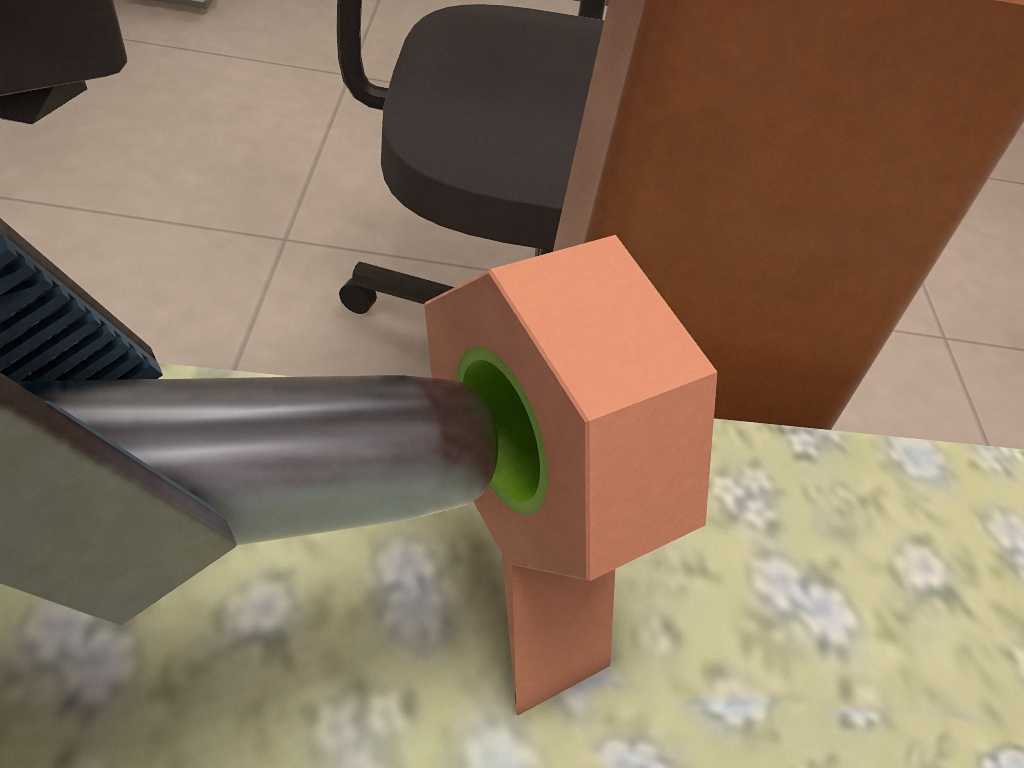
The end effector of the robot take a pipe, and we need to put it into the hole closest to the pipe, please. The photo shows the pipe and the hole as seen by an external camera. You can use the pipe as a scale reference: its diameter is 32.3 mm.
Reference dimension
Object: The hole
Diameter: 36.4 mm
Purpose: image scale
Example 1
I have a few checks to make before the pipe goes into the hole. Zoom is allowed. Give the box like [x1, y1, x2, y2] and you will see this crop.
[50, 170, 620, 740]
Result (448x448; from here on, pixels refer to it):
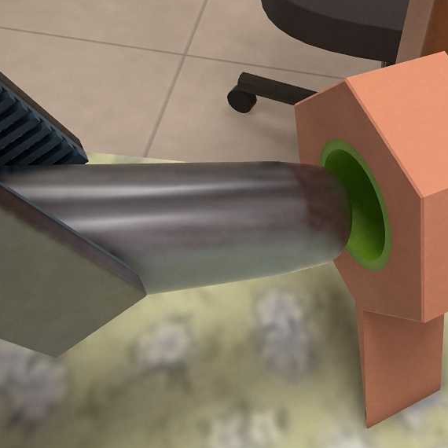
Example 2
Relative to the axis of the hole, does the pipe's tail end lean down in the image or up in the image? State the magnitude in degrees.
12.1° up
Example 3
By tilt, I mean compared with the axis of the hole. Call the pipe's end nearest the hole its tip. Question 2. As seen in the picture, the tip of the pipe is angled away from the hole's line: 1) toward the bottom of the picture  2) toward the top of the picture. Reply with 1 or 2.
1
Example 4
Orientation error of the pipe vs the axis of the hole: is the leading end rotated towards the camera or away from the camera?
Away
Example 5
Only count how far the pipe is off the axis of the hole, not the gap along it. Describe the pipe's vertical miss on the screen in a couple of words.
Too far up
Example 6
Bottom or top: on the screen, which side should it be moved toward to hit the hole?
bottom
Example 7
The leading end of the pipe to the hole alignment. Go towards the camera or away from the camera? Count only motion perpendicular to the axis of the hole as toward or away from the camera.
Away
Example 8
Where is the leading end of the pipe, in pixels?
[321, 214]
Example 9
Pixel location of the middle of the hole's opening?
[352, 205]
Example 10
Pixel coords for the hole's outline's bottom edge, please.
[373, 260]
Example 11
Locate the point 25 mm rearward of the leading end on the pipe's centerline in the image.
[250, 219]
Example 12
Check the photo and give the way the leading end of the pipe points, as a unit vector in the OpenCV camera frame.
[0.75, -0.02, 0.67]
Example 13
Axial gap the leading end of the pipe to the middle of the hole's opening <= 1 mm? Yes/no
No
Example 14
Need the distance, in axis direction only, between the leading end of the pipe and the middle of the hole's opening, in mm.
11.3
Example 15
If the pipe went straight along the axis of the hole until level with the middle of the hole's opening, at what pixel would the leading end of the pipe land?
[354, 202]
